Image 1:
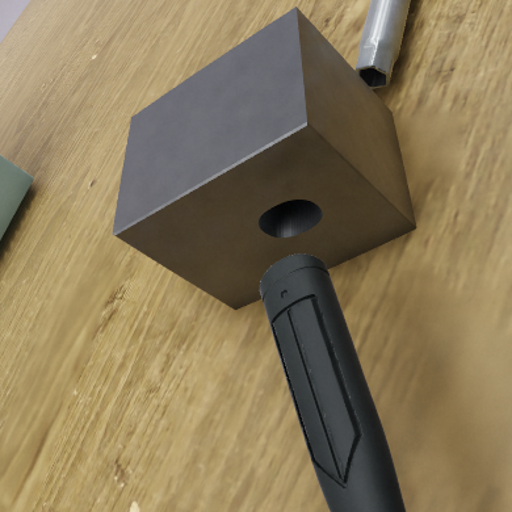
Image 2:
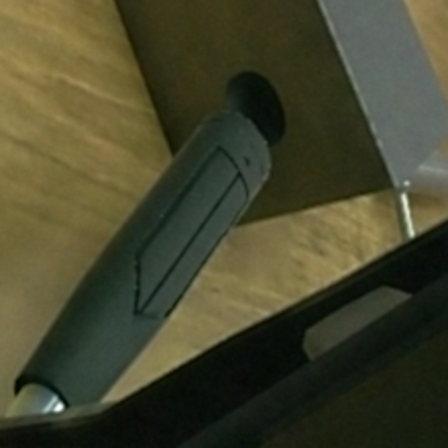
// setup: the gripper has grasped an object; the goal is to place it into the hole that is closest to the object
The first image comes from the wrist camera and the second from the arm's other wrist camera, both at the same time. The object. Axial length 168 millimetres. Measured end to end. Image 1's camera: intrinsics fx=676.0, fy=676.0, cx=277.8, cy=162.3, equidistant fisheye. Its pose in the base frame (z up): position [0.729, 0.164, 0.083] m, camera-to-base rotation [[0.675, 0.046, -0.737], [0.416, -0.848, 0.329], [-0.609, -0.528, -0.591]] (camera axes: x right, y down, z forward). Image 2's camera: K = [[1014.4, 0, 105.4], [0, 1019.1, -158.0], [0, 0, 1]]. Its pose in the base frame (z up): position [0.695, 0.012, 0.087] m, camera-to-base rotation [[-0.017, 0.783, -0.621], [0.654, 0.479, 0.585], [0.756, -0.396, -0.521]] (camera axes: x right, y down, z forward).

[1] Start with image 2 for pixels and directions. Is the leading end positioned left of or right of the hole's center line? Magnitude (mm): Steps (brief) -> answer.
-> Leading end at (238,143), hole at (255,109)
Gap along the axis ≈ 22.9 mm
Pushed straight in, it lands at (280,116)
Its miss has a component of 25.7 px right
Scale that way ≈ 3.81 px/mm
Offset = 25.7 / 3.81 = 6.7 mm
Answer: 6.7 mm right
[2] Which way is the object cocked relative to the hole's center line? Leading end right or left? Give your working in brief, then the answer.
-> Leading end at (238,143)
50 mm back along its center line: (137,279)
If it were straight, that would be at (119,222)
The difference has a component of 15.2 px right
At about 4.78 px/mm, that's 15.2 / 4.78 = 3.2 mm
Its rear end leans asin(3.2 / 50) = 4° that way, so its leading end points left
Answer: left
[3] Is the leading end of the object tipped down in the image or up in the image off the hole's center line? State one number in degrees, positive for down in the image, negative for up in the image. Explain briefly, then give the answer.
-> Leading end at (238,143)
50 mm back along its center line: (137,279)
If it were straight, that would be at (119,222)
The difference has a component of 55.1 px down in the image
At about 5.33 px/mm, that's 55.1 / 5.33 = 10.3 mm
Its rear end leans asin(10.3 / 50) = 12° that way, so its leading end points up in the image
Answer: -12
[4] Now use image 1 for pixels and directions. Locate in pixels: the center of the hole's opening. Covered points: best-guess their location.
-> (290,219)
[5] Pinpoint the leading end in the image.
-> (291,272)
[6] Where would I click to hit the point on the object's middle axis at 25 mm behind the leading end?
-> (315,350)
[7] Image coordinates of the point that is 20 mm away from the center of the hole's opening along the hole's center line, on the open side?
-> (293,277)
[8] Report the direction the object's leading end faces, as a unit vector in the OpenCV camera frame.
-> [-0.22, -0.63, 0.74]
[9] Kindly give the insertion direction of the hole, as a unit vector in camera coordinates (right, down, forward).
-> [-0.03, -0.73, 0.68]
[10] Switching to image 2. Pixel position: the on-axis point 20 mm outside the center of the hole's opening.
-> (218,132)
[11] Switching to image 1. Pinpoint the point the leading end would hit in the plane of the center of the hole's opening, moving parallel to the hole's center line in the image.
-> (287,204)
